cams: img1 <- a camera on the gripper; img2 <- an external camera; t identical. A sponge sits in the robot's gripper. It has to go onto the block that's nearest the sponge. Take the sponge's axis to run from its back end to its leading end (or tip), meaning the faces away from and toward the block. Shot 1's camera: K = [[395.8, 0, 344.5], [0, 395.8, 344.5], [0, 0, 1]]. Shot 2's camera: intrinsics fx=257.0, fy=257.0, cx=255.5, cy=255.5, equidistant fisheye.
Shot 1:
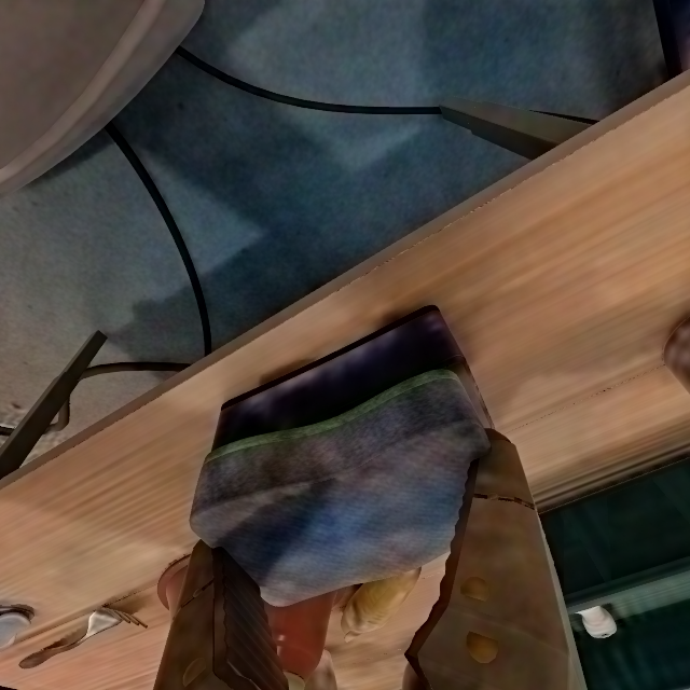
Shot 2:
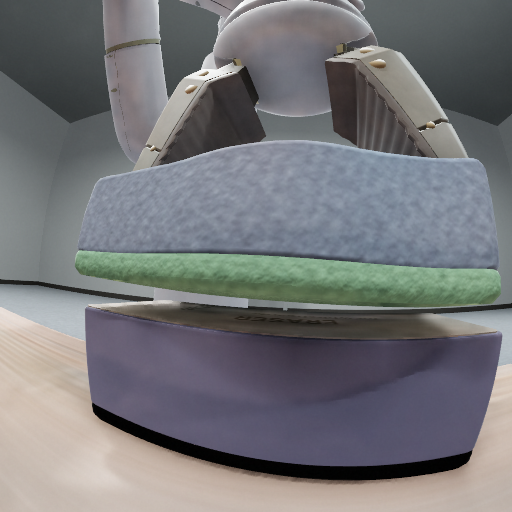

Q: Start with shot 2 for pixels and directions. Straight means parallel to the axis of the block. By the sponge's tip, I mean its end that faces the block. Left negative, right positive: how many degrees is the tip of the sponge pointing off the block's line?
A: -2°

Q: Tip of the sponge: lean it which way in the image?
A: Right

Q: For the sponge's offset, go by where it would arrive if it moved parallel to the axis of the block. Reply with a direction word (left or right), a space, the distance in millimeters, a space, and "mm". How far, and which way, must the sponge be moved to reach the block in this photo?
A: right 2 mm

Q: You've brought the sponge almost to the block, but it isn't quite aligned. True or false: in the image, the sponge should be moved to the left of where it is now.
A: False

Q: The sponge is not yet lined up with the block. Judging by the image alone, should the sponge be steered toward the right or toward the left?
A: Toward the right

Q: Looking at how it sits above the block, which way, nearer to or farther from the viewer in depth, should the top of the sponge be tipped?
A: Toward the viewer

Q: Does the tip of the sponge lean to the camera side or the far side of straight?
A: It leans to the camera side, by 5°.

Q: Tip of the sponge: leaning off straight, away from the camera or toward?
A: Toward

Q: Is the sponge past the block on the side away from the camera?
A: No
